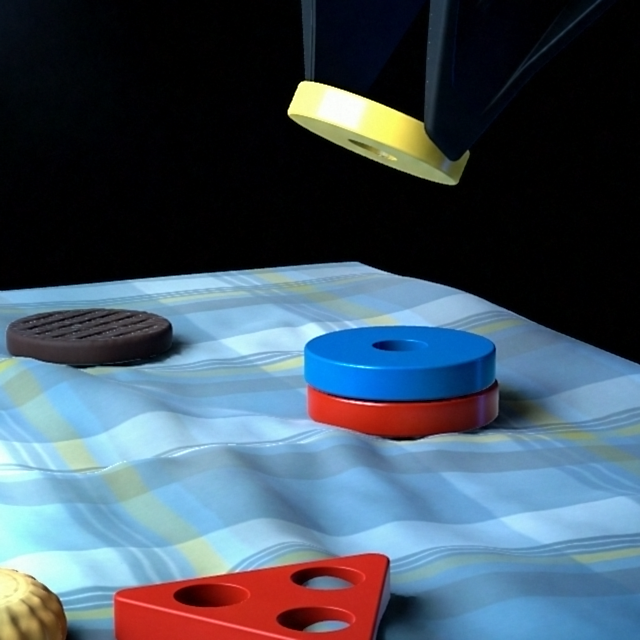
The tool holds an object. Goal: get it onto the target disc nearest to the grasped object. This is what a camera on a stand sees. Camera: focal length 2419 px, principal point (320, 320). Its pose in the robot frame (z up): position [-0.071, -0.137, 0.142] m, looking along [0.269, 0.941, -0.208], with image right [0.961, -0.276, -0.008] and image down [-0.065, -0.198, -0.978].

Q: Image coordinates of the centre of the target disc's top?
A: (399, 345)
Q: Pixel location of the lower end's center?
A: (371, 149)
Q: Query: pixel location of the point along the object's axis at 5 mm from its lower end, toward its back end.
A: (379, 130)
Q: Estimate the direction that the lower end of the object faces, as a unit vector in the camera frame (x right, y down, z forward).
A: [-0.38, 0.92, -0.03]
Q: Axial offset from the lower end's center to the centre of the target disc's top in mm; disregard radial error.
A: 42 mm
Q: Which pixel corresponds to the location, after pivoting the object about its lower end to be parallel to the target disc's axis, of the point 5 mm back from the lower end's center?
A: (371, 129)
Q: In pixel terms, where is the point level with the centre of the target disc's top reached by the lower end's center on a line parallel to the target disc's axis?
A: (372, 316)
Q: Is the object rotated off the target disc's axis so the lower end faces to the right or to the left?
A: Left
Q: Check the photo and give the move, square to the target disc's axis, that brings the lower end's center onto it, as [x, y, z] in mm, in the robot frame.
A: [-3.3, -32.4, 0.0]
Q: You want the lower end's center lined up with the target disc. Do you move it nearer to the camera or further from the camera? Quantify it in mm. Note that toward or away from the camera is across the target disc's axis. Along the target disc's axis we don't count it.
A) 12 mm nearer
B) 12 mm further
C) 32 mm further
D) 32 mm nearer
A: D
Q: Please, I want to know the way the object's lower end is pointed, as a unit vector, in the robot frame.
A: [-0.44, -0.10, -0.89]
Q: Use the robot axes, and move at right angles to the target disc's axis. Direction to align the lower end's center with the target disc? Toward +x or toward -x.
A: -x
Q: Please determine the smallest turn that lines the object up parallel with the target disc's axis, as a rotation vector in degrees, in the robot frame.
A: [6, -26, 0]
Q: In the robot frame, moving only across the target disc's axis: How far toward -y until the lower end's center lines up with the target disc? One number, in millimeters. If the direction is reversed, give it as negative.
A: 32
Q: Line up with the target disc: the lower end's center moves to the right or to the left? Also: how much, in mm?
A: 7 mm right
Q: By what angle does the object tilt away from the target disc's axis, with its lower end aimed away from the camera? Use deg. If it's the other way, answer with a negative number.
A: -14
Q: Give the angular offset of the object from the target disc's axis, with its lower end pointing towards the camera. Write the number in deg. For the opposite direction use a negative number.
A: 14
